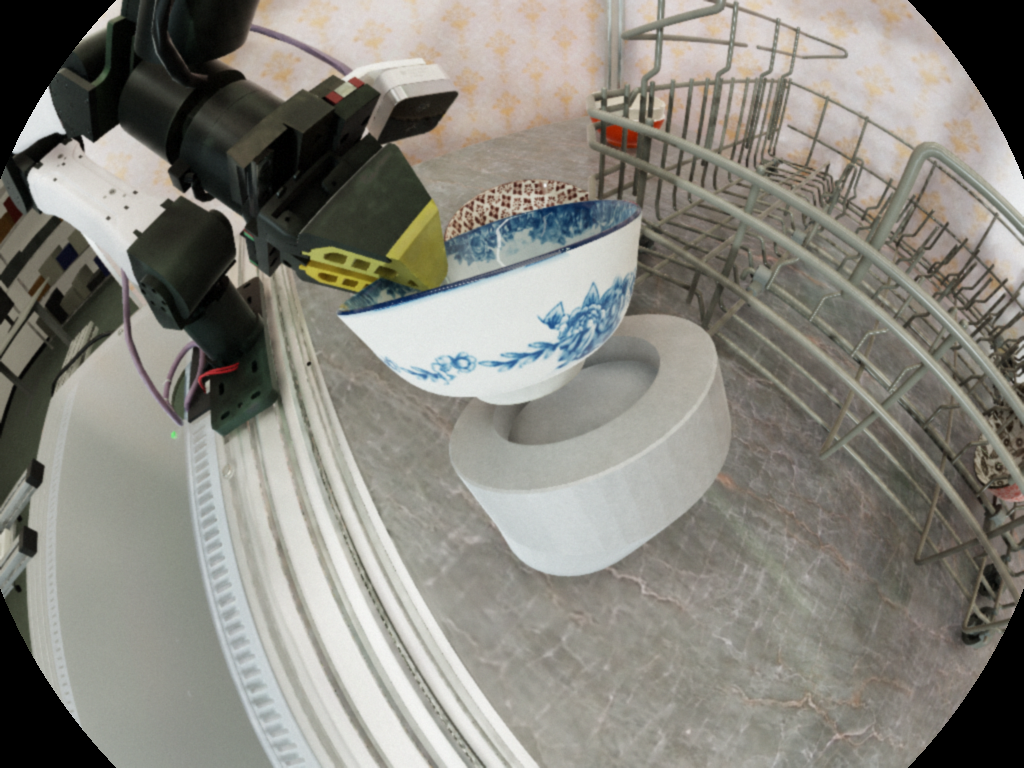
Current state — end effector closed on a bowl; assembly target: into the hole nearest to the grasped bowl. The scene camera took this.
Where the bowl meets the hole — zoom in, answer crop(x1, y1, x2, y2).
crop(310, 160, 710, 560)
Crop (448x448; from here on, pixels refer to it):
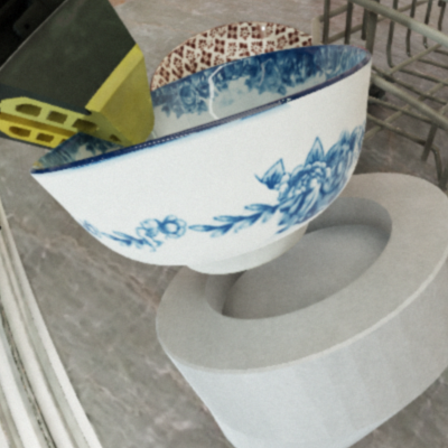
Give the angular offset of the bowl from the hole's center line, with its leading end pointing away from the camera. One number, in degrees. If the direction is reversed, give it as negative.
5.3
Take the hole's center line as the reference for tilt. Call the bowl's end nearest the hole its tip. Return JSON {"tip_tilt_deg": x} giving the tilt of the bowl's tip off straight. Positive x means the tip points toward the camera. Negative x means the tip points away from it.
{"tip_tilt_deg": -5.3}
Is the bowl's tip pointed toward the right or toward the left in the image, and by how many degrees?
Toward the left, 7.8°
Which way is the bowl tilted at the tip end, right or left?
Left
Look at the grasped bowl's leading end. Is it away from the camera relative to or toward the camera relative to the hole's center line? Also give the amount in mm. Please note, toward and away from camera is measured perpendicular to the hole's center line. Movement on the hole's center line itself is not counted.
away, 16.2 mm
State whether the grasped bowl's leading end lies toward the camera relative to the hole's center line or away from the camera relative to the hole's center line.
away
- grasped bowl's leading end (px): [244, 235]
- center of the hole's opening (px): [294, 249]
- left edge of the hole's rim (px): [204, 294]
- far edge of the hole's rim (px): [274, 217]
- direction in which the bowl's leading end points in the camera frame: [0.31, 0.82, 0.48]
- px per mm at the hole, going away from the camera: 1.3
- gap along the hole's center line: 6.4 mm
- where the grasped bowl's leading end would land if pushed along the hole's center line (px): [251, 249]
